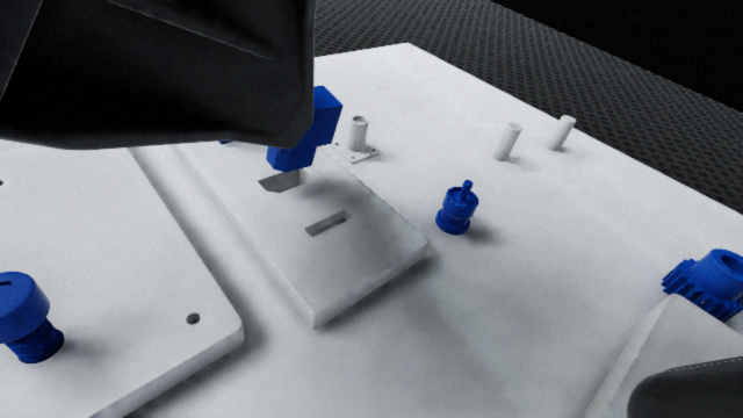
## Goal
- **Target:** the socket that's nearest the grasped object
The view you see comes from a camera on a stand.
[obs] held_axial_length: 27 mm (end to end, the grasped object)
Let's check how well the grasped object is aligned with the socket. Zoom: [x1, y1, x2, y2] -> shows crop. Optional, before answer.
[210, 100, 330, 220]
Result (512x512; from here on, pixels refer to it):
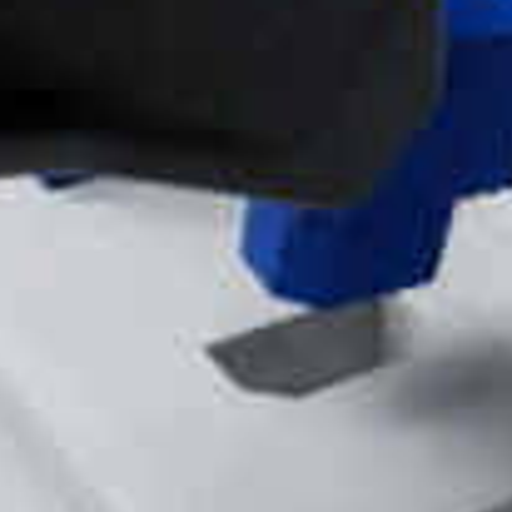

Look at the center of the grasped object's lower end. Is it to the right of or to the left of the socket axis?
Right

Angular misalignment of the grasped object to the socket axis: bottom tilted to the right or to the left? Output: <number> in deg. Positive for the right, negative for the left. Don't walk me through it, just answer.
-9

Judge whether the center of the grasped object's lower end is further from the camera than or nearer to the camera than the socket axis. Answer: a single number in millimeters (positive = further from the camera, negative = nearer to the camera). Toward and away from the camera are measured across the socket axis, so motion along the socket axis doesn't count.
-0.6
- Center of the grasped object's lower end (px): [352, 265]
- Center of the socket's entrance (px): [327, 343]
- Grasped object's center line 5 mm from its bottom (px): [363, 219]
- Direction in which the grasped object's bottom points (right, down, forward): [-0.32, 0.66, 0.68]
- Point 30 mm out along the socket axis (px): [326, 37]

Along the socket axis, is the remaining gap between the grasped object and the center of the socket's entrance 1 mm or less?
No
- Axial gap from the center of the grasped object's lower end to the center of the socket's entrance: 9.1 mm
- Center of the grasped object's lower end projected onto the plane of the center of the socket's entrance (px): [352, 348]
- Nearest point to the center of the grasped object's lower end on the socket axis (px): [327, 260]
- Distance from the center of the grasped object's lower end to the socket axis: 2.2 mm
